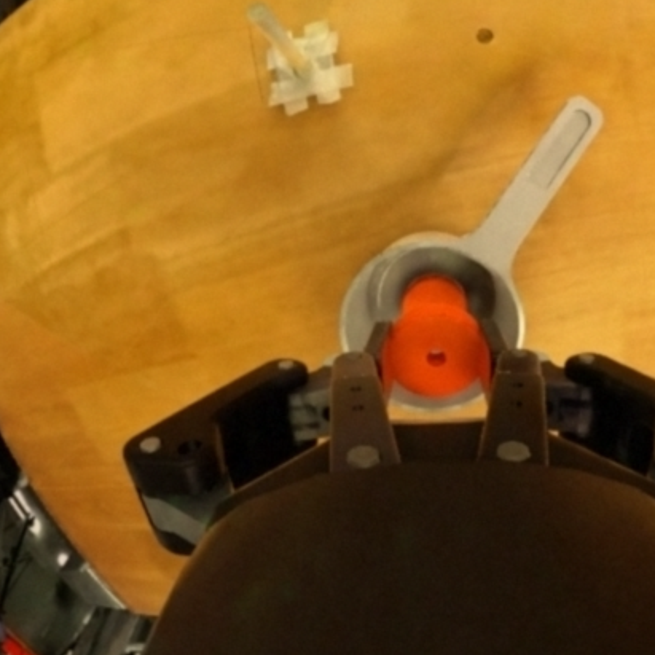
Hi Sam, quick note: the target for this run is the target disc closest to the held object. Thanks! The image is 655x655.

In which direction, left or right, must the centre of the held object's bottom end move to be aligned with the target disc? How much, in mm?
Right, 0.4 mm
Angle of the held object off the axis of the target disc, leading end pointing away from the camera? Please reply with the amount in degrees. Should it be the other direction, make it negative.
-7
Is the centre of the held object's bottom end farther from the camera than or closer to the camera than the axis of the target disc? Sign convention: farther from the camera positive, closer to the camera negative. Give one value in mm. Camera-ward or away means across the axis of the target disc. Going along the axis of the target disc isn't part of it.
-12.2
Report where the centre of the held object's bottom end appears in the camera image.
[435, 345]
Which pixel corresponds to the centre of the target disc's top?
[434, 308]
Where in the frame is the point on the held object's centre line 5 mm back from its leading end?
[435, 351]
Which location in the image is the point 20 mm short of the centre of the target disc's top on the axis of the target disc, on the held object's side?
[435, 321]
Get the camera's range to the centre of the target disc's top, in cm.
25.2 cm
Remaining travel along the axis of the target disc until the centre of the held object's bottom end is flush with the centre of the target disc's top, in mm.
Unclear from this far: probably 69 to 95 mm. A closer look would settle it.
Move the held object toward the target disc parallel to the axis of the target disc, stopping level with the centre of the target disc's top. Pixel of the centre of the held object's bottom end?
[432, 287]
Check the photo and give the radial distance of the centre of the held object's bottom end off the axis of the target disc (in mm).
12.3 mm
